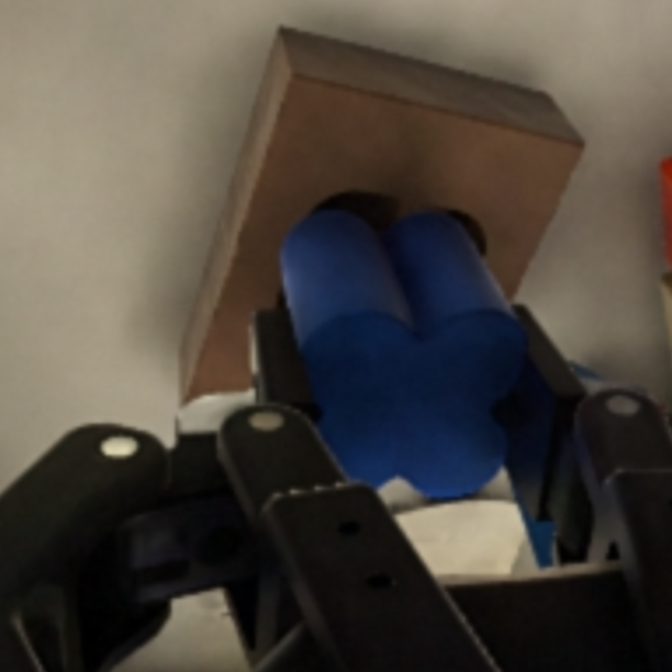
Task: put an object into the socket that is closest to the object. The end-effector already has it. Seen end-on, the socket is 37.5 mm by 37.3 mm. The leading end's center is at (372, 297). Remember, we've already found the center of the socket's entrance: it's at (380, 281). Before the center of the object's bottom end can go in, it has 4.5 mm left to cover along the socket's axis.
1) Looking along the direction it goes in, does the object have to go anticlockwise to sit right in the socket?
No

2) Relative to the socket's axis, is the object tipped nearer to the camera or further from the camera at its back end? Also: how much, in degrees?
Nearer, 9°

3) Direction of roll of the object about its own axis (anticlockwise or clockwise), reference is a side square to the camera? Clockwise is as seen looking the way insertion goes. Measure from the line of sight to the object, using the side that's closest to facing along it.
Clockwise

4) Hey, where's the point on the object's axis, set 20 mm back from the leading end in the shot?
(390, 350)

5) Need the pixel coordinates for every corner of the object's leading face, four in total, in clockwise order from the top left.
(282, 207), (476, 209), (452, 376), (273, 378)

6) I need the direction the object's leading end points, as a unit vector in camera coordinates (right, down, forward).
[-0.02, -0.35, 0.94]

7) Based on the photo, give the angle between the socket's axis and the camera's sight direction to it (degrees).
37°

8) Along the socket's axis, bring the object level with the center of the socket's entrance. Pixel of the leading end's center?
(369, 283)
